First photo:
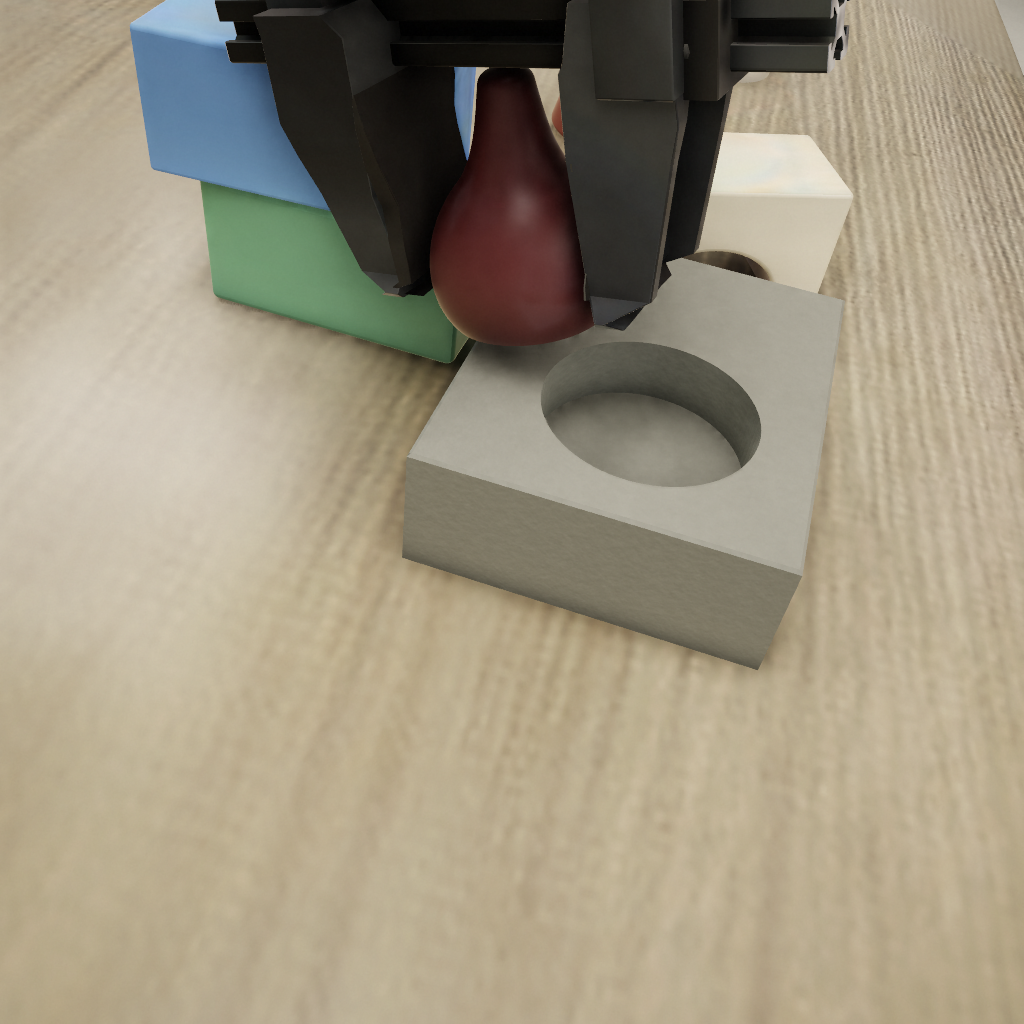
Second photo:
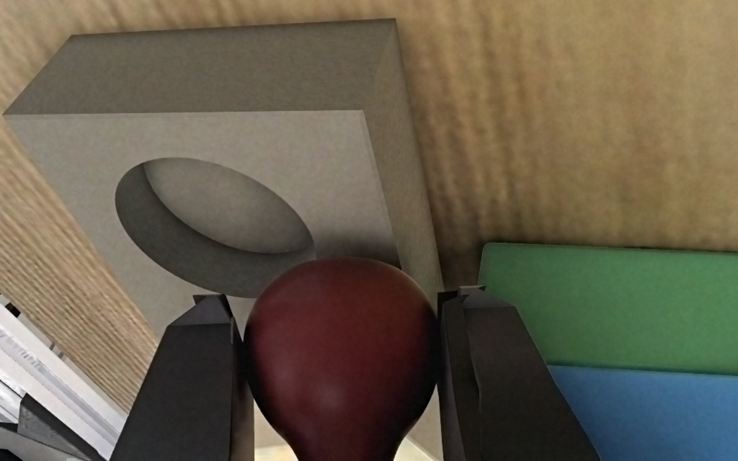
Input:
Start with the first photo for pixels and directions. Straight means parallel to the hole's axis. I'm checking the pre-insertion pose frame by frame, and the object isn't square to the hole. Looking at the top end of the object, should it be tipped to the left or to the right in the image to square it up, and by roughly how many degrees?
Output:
To the right, about 14°
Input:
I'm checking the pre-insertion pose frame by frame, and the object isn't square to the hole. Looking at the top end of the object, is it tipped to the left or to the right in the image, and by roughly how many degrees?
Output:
To the left, about 14°
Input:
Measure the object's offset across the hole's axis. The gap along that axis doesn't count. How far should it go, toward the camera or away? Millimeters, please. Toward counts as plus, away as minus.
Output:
+10.6 mm
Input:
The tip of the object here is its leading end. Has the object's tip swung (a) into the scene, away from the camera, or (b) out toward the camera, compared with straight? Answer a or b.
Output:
b
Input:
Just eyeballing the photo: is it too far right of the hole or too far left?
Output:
It's too far left.
